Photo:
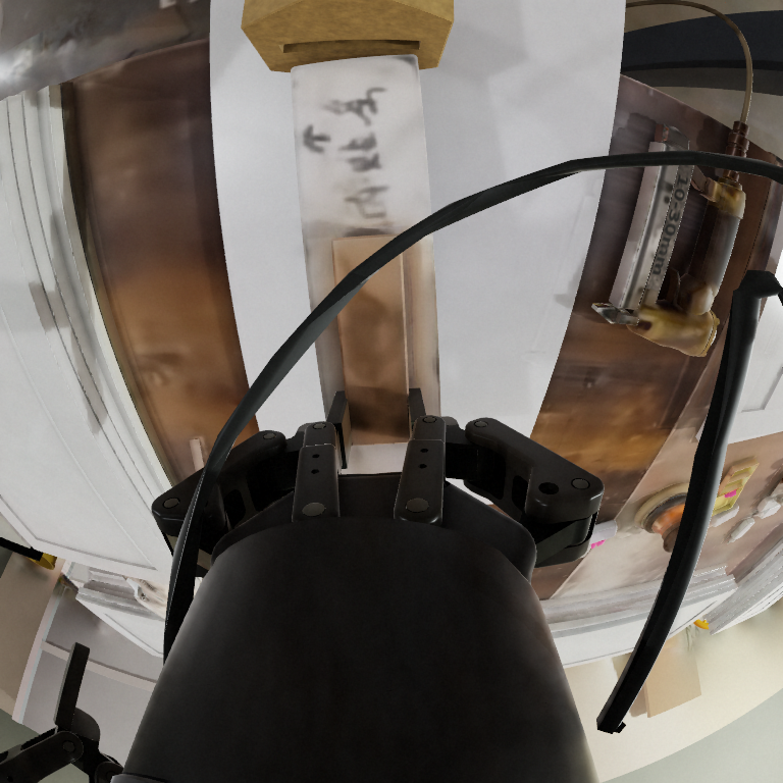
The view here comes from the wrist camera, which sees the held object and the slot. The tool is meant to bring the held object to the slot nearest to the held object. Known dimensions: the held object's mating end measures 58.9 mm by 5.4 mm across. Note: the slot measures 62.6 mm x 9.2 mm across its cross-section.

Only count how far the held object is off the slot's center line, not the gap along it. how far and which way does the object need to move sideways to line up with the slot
2 mm left
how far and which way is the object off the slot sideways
2 mm right
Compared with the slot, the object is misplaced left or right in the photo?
Right
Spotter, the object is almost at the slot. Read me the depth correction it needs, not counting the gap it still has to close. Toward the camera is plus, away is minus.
+8 mm
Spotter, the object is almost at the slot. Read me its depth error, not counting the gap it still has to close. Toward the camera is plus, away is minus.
-8 mm
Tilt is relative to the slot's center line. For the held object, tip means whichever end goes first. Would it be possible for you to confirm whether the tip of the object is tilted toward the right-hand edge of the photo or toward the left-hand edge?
It is tilted toward the left-hand edge.
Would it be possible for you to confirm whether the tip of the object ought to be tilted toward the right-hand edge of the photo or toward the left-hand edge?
It ought to be tilted toward the right-hand edge.
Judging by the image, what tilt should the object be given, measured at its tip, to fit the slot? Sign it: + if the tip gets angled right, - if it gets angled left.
5°
